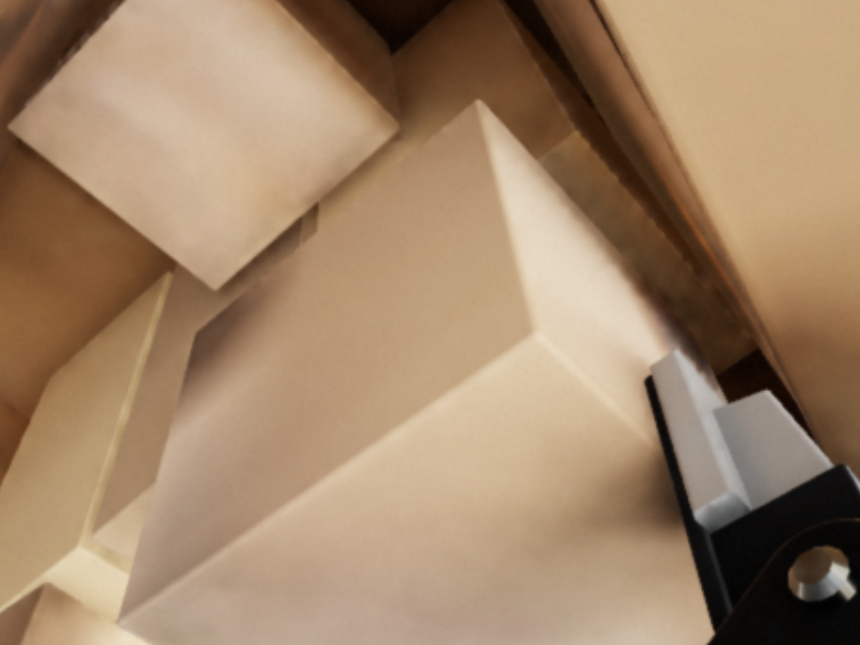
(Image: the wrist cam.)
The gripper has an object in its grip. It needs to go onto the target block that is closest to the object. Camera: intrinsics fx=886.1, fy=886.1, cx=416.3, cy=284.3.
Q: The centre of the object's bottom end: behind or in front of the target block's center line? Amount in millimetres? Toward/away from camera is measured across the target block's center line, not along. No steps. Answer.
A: 9 mm in front

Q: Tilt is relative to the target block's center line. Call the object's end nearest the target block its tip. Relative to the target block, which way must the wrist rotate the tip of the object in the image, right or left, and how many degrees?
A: Left, 2 degrees

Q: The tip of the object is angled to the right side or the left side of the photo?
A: It is angled to the right side.

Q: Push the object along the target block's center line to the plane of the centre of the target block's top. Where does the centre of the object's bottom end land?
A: (446, 326)

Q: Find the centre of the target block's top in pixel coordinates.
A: (538, 346)

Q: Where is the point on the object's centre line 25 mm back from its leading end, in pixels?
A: (460, 438)

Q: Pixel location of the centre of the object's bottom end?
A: (447, 332)

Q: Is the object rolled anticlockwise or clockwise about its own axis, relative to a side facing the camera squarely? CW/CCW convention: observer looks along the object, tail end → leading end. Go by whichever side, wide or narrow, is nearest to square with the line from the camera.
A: Anticlockwise

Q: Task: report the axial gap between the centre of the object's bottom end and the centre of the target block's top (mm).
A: 2

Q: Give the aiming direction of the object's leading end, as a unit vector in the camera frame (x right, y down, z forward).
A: [-0.04, -0.56, 0.83]

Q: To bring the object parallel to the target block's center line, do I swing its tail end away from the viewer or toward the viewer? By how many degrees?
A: 2° toward

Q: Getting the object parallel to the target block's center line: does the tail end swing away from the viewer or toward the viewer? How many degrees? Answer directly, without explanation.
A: 2° toward

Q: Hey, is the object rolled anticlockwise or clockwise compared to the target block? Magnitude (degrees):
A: 1° anticlockwise

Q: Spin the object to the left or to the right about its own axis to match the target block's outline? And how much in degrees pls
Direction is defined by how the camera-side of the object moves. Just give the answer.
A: 1° right

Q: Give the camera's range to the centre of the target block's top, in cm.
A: 15.5 cm
